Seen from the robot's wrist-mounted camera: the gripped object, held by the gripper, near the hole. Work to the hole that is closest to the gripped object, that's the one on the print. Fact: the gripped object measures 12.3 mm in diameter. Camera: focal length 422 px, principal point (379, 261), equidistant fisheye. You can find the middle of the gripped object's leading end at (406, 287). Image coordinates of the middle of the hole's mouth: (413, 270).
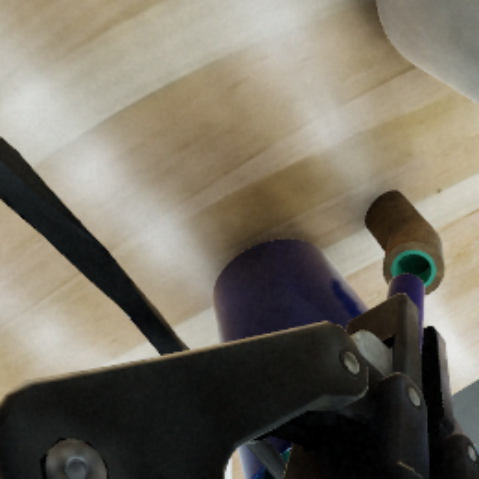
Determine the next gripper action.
Tilt the gripped object's back end 9° toward the camera, pivoting on its leading end. Shift the gripped object 2 mm right and 5 mm away from the camera. Then guide it straight in.

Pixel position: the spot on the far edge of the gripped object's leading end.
(405, 302)

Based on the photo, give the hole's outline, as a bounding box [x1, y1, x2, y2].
[395, 254, 431, 286]

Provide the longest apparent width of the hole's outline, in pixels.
36 px

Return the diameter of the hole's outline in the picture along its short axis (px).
32 px

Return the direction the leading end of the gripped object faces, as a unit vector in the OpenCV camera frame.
[0.11, -0.54, 0.83]

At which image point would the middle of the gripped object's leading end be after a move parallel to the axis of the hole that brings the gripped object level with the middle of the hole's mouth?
(409, 259)

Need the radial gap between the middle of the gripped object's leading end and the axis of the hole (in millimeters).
5 mm
